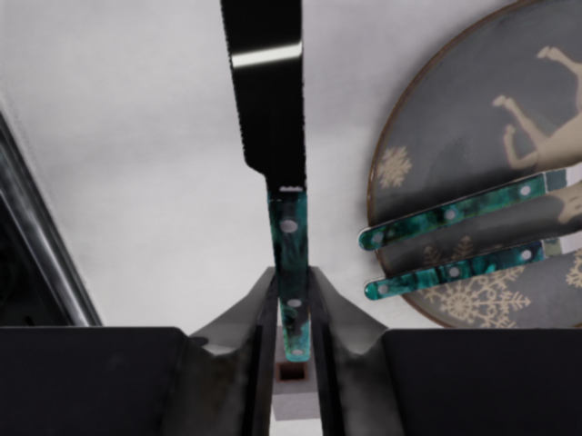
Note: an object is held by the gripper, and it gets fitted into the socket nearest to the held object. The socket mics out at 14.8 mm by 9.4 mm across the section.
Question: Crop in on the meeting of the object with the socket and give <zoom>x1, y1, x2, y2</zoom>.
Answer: <zoom>240, 310, 340, 410</zoom>
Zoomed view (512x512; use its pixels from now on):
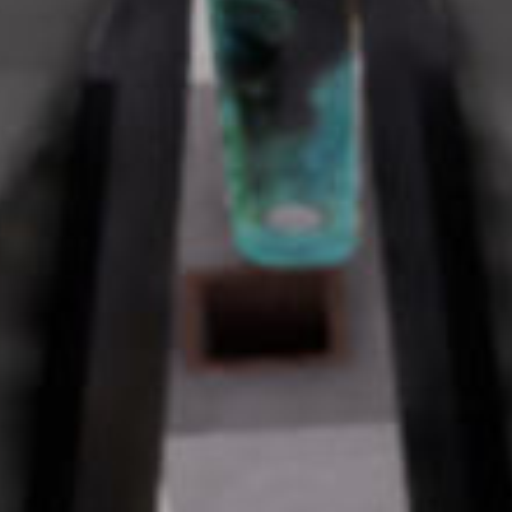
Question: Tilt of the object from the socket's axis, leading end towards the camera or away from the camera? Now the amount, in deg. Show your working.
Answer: If it were straight, the object would be seen about 25° from end-on
It's seen about 24° from end-on
Its back end leans 25 - 24 = 1° towards the camera, so its leading end points away from the camera
Answer: Away, 1 deg
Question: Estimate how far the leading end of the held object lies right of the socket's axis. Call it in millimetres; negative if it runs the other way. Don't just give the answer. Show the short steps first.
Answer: Leading end at x=298, y=236, socket at x=264, y=316
Gap along the axis ≈ 15.4 mm
Pushed straight in, it lands at x=302, y=297
Its miss has a component of 40.4 px right
Scale that way ≈ 8.91 px/mm
Offset = 40.4 / 8.91 = 4.5 mm
Answer: +4.5
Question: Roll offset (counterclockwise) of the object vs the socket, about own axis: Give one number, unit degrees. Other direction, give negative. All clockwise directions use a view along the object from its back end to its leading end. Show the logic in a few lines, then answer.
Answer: Across its leading end, its midline runs from x=259, y=236 to x=337, y=236
Matched to the socket, that would run from x=259, y=238 to x=337, y=234
So it's rolled about 3° clockwise
Answer: -3
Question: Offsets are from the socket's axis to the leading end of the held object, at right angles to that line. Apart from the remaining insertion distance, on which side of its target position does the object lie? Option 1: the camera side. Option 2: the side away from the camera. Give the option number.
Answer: 2
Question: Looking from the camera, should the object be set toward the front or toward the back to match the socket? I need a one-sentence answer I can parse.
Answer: It should be set toward the front.
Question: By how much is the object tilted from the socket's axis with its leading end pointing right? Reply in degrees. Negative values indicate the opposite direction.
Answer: 0
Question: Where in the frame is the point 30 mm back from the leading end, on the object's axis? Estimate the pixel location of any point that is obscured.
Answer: x=289, y=97
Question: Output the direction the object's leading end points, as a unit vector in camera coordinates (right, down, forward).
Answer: [0.04, 0.71, 0.70]
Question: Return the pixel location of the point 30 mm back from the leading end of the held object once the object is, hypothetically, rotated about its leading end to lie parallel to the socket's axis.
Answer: x=288, y=95
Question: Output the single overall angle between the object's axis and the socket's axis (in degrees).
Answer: 1 deg
